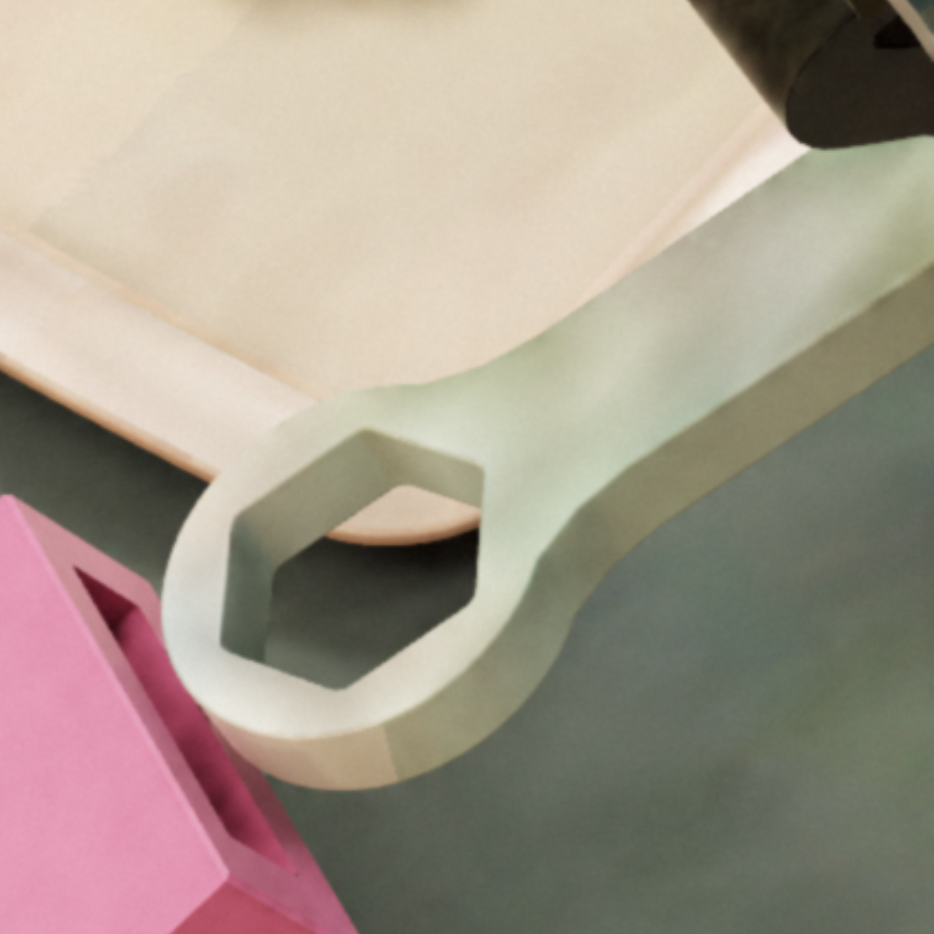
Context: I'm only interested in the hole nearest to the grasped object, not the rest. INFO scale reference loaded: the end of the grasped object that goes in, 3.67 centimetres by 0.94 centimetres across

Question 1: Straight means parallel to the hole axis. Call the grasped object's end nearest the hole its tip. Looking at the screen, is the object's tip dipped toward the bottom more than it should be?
No

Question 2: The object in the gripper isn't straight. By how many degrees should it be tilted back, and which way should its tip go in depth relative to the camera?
10°, tip away from the camera

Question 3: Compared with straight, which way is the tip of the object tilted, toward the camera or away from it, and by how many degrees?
Toward the camera, 10°
